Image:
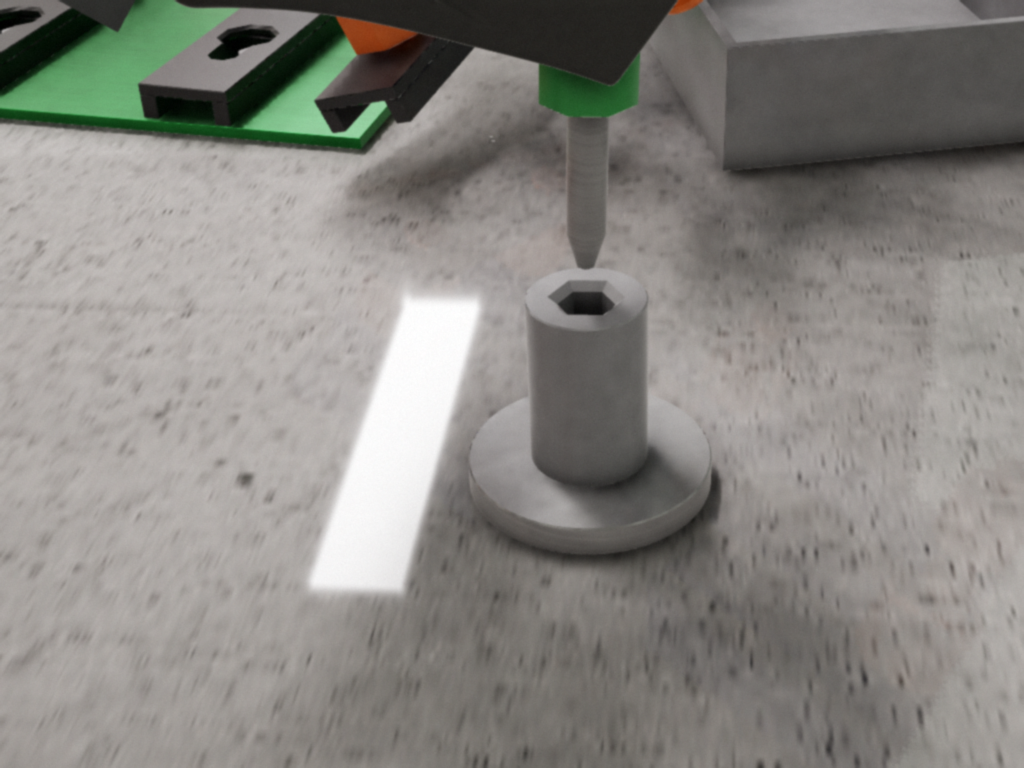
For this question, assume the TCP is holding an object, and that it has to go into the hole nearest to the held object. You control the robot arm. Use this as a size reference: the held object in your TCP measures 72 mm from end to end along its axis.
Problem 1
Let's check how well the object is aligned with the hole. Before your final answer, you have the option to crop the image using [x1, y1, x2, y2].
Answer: [460, 100, 760, 400]
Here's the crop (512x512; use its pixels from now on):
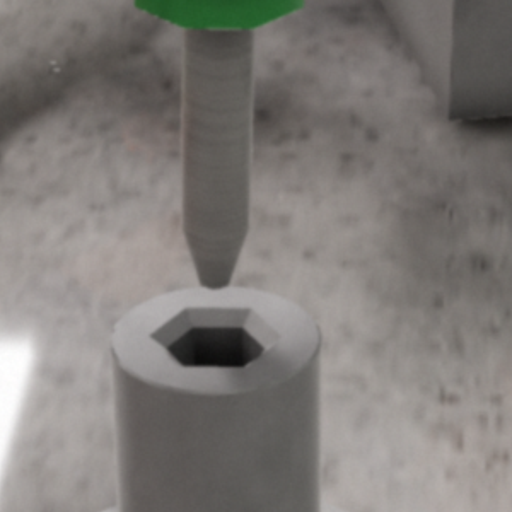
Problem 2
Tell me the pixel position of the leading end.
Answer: (214, 283)
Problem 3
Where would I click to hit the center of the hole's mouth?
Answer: (214, 336)
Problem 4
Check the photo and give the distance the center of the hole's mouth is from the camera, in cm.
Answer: 26.9 cm
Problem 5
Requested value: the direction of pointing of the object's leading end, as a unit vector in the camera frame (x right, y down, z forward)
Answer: [0.01, 0.82, 0.58]
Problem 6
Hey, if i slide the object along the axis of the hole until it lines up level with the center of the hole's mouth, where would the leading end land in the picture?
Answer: (215, 333)
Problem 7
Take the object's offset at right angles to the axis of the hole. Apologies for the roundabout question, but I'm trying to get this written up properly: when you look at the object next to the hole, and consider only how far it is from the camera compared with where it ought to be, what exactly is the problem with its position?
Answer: It's too far from the camera
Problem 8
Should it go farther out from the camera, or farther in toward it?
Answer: Farther in toward the camera, 0.7 mm.
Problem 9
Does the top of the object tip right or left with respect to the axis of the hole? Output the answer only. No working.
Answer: right
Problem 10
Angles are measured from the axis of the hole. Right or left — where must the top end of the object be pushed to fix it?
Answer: It must be pushed to the left.
